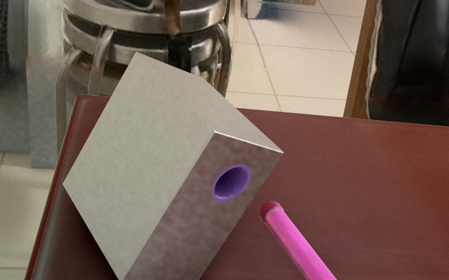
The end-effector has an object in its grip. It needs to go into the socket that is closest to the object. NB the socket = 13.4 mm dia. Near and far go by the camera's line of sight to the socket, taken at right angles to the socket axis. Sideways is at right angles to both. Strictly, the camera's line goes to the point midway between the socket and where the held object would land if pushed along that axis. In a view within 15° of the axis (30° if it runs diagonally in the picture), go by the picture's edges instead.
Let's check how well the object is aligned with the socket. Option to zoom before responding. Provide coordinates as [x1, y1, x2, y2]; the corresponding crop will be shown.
[190, 140, 330, 280]
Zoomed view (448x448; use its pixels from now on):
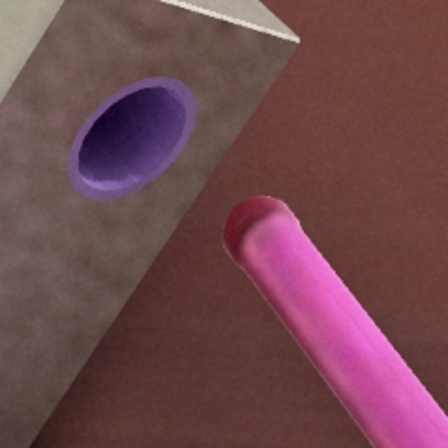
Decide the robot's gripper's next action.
Tilt the object's rear end 5 degrees right, pivoting on its leading end. Move the object 0.33 cm left and 0.62 cm towards the camera. Then slide it straight in.
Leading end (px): (247, 216)
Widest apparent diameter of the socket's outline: 127 px
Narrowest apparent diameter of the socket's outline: 76 px
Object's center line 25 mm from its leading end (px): (384, 397)
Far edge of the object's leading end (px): (260, 230)
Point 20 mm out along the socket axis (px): (242, 258)
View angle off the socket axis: 53 degrees
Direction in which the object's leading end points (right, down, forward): [-0.47, -0.62, 0.63]
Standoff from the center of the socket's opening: 1.28 cm
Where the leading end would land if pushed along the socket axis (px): (178, 143)
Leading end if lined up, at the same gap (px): (201, 213)
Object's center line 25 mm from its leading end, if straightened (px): (401, 379)
